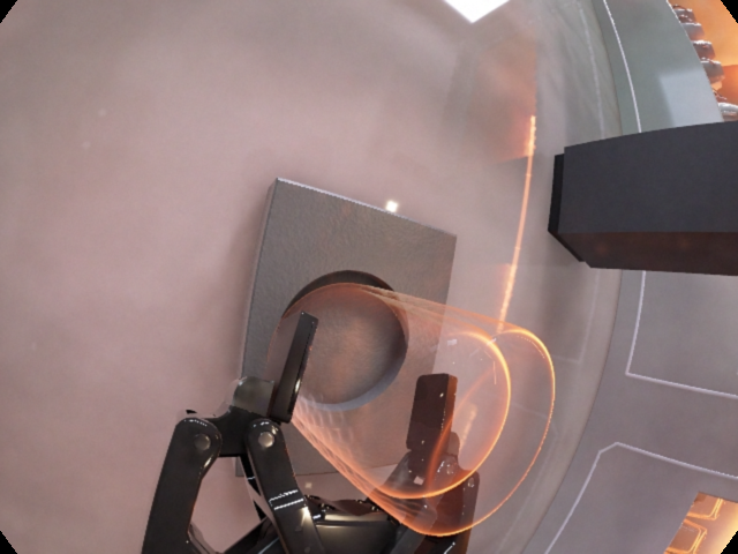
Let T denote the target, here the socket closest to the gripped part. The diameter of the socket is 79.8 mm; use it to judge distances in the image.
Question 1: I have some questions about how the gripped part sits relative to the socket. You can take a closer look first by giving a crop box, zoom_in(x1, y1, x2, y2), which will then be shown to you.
zoom_in(170, 94, 630, 554)
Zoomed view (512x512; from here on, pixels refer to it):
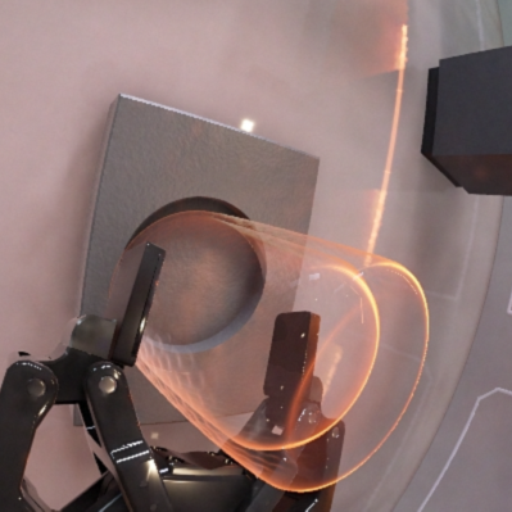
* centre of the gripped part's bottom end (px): (194, 297)
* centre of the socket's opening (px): (199, 279)
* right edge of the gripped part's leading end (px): (266, 285)
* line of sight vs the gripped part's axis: 29°
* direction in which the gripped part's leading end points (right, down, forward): [-0.49, -0.01, 0.87]
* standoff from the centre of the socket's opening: 13.2 mm
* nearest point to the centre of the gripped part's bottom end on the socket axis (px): (211, 286)
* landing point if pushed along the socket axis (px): (183, 289)
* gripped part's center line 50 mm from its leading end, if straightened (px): (258, 341)
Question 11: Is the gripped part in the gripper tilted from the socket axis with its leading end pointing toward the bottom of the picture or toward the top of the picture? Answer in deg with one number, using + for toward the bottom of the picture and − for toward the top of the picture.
2
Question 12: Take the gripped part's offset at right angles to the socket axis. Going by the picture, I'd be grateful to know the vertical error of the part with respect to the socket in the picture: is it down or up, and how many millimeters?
Down, 4.3 mm
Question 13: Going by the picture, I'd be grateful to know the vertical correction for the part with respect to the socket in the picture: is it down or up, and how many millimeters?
Up, 4.3 mm
